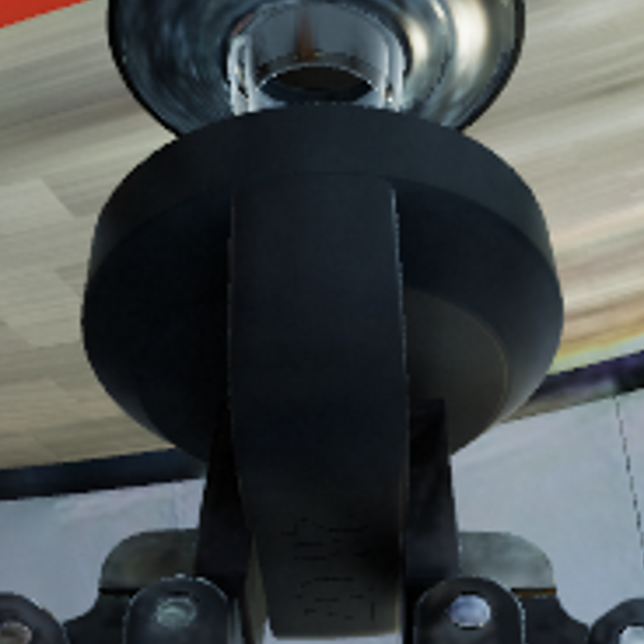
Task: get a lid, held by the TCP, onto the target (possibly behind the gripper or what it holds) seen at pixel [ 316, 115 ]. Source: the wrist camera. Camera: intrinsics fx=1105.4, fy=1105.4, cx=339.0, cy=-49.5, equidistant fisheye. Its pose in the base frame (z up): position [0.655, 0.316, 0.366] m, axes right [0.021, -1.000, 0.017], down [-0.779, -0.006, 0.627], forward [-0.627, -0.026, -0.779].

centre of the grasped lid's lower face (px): (321, 277)
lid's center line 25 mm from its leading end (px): (325, 400)
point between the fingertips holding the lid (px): (331, 440)
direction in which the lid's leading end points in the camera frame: [-0.03, -0.53, 0.85]
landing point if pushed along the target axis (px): (320, 166)
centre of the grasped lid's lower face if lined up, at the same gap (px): (316, 229)
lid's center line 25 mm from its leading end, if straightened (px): (322, 411)
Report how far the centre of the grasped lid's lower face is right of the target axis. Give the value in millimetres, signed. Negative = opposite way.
1
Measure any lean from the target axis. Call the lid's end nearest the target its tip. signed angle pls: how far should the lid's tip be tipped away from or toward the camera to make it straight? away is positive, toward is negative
-7°
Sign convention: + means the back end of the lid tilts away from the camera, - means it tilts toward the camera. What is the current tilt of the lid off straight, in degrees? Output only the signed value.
-7
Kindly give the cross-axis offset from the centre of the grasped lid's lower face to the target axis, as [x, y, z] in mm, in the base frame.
[13.2, 0.8, 0.0]
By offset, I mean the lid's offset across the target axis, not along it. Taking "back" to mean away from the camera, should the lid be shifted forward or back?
forward
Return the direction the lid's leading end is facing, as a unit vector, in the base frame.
[-0.12, 0.02, -0.99]
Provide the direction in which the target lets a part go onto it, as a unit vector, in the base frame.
[0.00, 0.00, -1.00]
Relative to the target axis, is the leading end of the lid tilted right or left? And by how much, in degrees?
1° left
